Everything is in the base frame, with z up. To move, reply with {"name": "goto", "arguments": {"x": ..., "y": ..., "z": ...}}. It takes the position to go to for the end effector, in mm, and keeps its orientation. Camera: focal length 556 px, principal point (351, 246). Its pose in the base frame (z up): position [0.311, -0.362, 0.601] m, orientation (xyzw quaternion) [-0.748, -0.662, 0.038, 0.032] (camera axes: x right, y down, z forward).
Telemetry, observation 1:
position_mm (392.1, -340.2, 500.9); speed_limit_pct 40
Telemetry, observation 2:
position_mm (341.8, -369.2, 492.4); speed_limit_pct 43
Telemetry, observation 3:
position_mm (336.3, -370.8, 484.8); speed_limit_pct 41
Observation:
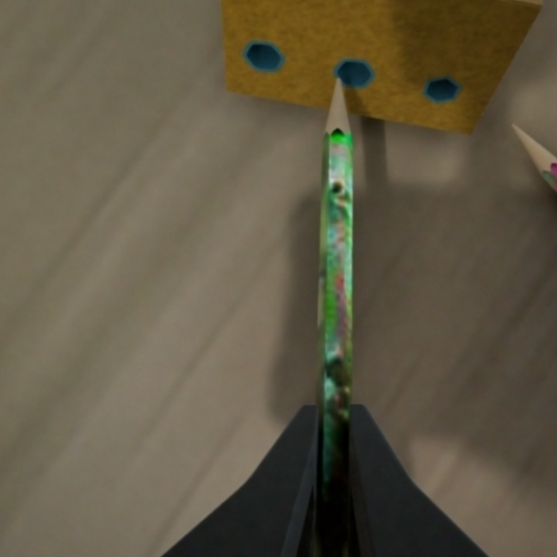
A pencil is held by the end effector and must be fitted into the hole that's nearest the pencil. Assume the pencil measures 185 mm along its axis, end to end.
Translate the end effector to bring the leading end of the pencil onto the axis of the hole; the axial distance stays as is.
{"name": "goto", "arguments": {"x": 338.6, "y": -367.5, "z": 480.9}}

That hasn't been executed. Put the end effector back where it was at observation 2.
{"name": "goto", "arguments": {"x": 341.8, "y": -369.2, "z": 492.4}}
